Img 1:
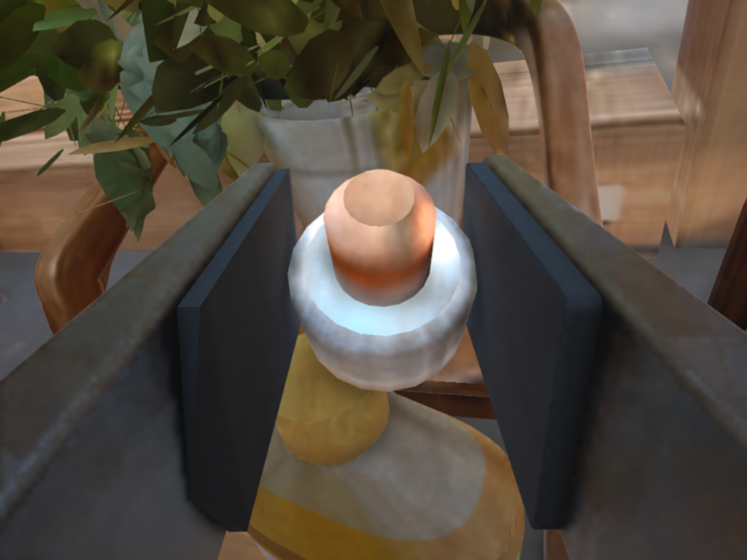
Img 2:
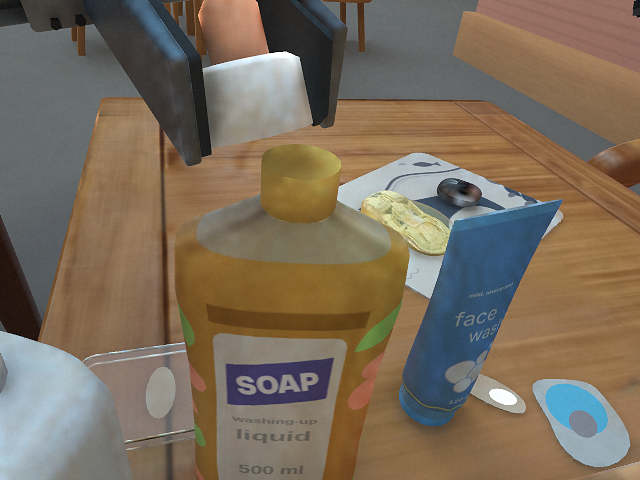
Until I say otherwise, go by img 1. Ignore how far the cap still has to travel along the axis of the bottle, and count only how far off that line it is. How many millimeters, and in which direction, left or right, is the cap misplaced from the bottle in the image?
15.8 mm, right
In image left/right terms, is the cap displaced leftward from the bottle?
No
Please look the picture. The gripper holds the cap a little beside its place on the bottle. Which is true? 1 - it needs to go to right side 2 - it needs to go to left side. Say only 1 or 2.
2
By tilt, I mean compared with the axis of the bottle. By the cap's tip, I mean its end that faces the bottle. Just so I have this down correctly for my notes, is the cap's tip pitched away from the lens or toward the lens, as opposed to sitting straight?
Away
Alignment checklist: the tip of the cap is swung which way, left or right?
left
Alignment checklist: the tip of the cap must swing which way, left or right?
right
